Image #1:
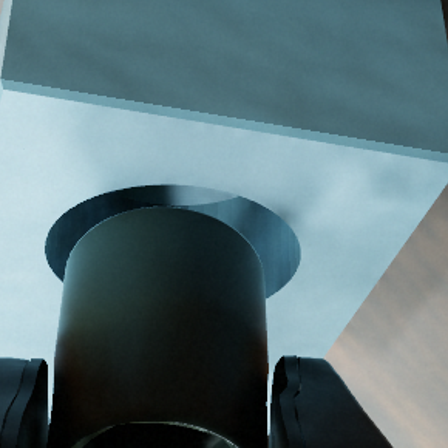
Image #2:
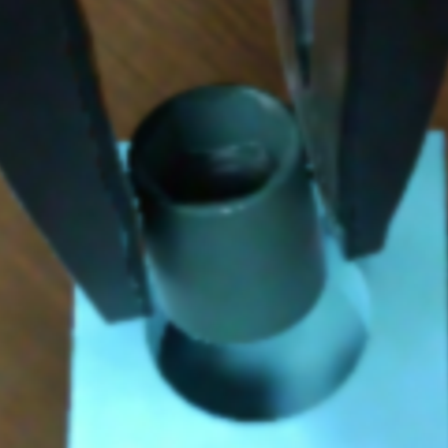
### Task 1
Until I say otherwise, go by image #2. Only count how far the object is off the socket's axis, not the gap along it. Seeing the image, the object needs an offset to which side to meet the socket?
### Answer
The right

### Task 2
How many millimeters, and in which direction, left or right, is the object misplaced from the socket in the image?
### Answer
1 mm, left

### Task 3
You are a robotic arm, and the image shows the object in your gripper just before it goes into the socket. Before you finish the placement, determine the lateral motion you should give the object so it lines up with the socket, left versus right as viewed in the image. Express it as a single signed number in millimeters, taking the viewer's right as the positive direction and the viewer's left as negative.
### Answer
+1 mm

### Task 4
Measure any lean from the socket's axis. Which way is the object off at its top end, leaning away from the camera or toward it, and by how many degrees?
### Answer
Away from the camera, 15°

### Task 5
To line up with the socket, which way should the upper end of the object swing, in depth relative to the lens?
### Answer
Toward the lens

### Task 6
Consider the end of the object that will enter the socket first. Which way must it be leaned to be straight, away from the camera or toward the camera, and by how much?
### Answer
Away from the camera, 15°

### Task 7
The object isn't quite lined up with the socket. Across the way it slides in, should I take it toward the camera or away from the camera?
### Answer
toward
